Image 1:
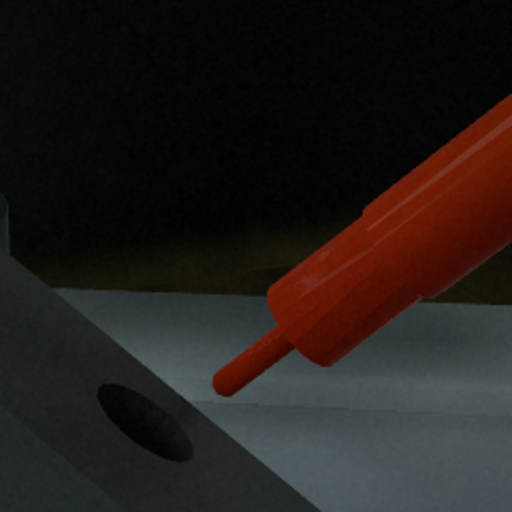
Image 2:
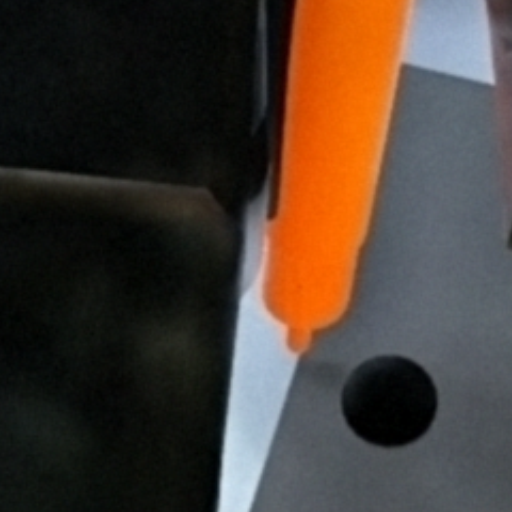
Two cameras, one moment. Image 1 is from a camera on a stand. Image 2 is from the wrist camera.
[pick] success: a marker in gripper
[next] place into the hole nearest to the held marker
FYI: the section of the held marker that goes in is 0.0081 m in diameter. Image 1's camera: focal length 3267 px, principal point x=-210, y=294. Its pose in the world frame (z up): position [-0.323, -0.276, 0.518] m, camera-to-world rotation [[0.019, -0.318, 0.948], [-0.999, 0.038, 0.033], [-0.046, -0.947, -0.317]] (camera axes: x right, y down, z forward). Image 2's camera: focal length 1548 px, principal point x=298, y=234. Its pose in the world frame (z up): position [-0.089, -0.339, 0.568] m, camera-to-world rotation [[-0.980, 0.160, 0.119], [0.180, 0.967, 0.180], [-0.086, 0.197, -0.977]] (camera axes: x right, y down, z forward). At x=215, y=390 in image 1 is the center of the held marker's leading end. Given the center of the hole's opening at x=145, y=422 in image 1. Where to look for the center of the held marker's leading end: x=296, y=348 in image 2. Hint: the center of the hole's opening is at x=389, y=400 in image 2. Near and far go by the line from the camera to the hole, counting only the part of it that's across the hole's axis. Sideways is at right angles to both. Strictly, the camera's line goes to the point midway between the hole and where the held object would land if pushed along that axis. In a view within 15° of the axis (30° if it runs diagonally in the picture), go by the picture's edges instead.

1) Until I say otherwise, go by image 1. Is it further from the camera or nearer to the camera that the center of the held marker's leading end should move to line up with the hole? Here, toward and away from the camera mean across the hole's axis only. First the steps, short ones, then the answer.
Image 1: leading end at x=215, y=390, hole at x=145, y=422
Image 2: leading end at x=296, y=348, hole at x=389, y=400
Let g be the gap along the axis, d the offset away from image 1's camera, and s the offset to the right in image 1
s ≈ 2.9 mm
In image 1 it looks 5.6 mm out along the axis: 0.93 g + 0.37 d = 5.6
In image 2 it looks -9.1 mm across the axis (right is positive): -0.99 d + 0.13 s = -9.1
Solving: g = 2.2 mm, d = 9.6 mm
Answer: nearer
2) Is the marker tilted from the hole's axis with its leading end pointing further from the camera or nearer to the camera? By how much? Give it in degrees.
5 degrees further
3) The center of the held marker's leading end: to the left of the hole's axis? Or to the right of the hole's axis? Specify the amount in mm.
2.9 mm right
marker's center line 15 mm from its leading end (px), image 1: x=352, y=287
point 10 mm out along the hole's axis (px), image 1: x=217, y=329
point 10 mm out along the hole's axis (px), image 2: x=390, y=366
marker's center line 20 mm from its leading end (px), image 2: x=315, y=224
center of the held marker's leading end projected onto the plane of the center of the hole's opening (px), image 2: x=297, y=355
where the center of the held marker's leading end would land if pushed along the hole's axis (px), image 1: x=200, y=410
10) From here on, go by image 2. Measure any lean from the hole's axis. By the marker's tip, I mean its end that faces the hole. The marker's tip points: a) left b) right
a
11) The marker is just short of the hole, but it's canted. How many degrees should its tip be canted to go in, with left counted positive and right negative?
-7°
